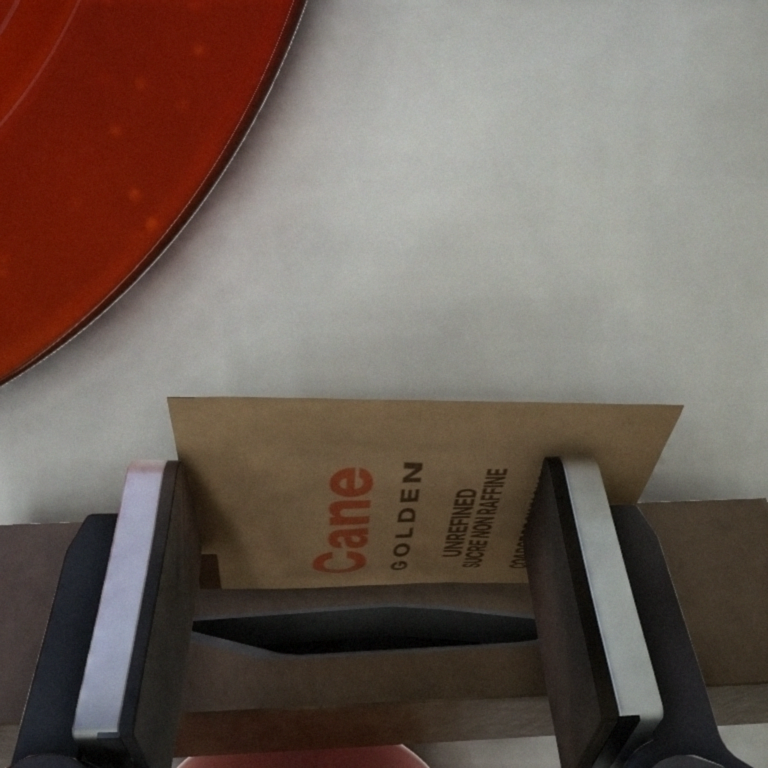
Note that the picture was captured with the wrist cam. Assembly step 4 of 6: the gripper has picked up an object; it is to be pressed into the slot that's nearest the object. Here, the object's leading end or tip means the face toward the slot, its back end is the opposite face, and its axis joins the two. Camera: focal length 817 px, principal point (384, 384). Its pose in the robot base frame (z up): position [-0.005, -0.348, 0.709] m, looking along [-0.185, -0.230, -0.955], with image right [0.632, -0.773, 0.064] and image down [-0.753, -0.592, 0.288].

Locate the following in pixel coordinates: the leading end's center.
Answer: (404, 584)

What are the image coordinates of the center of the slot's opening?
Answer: (396, 627)

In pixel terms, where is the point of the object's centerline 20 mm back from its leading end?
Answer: (415, 509)

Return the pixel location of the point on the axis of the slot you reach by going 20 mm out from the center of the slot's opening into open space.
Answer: (404, 565)

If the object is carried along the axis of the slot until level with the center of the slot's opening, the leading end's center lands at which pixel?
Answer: (400, 615)

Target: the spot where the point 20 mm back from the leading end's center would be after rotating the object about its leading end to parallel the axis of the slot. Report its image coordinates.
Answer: (413, 513)

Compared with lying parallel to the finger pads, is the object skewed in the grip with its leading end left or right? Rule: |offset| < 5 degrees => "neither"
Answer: neither

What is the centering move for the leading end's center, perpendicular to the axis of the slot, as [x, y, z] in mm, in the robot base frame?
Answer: [-1.3, -0.1, 1.8]

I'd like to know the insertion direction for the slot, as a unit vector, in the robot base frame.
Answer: [-0.68, -0.54, -0.51]

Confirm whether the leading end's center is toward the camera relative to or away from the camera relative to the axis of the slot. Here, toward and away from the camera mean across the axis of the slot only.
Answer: away

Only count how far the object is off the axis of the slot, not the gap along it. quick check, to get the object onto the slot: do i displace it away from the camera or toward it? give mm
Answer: toward the camera, 2.2 mm

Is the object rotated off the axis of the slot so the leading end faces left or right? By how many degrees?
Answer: 1 degree left

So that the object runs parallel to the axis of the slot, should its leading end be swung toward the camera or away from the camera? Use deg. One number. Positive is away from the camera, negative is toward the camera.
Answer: 2

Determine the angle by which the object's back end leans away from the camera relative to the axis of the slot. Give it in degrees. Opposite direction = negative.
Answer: 2
